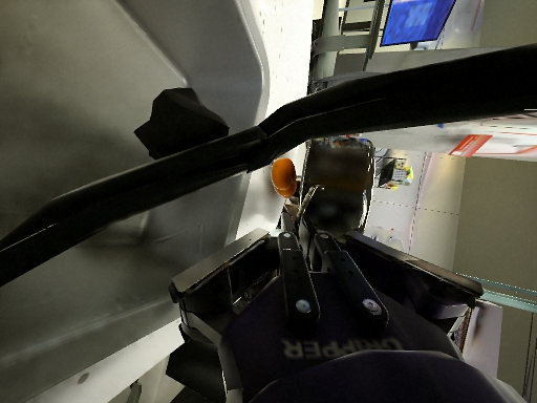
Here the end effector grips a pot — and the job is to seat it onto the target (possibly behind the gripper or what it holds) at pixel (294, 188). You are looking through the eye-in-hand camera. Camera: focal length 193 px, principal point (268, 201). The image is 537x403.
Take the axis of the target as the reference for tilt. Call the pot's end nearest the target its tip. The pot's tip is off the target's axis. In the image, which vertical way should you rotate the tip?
Up
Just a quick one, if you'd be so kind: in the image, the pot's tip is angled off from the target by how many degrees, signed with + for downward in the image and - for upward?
+3°
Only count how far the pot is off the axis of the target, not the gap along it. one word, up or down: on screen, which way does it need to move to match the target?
down
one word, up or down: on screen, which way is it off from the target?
up
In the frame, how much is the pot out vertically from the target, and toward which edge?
2.4 mm, toward the top edge
